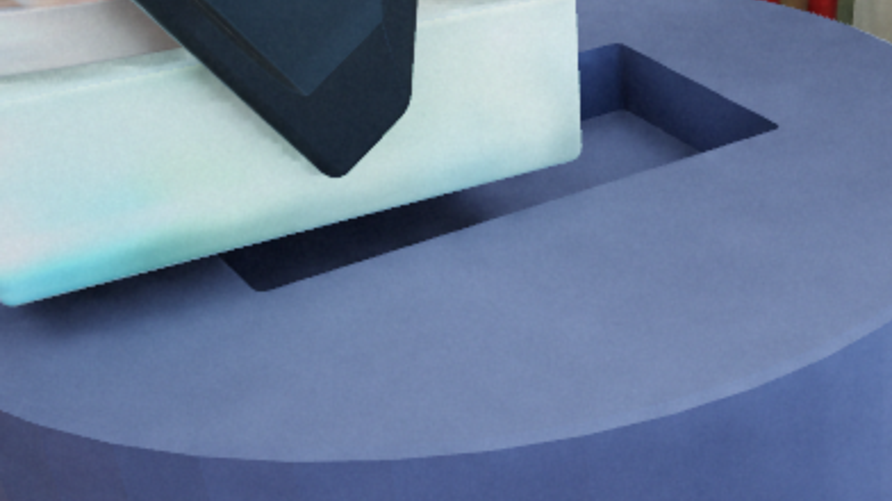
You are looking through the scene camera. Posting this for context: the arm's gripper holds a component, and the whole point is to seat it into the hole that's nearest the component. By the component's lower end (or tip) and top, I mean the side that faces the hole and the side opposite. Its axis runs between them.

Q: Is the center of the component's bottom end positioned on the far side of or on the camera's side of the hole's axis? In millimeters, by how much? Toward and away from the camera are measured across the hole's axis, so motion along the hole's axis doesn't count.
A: Camera's side, 6 mm
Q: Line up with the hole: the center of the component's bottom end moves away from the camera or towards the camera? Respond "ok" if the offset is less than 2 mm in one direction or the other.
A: Away
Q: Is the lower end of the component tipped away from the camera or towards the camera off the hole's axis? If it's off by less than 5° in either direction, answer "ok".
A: ok
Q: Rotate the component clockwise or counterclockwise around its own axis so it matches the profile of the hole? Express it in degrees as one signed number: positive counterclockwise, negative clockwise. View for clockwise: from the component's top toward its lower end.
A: -1
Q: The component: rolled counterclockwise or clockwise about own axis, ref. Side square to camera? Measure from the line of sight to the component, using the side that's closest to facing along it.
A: Counterclockwise
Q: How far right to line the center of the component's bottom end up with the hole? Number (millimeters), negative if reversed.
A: +25
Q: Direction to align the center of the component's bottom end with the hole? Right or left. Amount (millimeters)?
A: Right, 25 mm
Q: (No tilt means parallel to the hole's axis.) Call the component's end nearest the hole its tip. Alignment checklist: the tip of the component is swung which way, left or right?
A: left
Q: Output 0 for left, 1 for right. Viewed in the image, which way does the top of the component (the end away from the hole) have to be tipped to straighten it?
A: 0
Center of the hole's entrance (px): x=467, y=147
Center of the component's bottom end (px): x=259, y=172
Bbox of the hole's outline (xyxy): [130, 41, 782, 294]
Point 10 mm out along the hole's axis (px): x=457, y=74
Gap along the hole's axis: 3 mm
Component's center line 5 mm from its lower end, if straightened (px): x=251, y=133
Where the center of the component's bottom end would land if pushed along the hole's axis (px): x=264, y=195
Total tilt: 3°
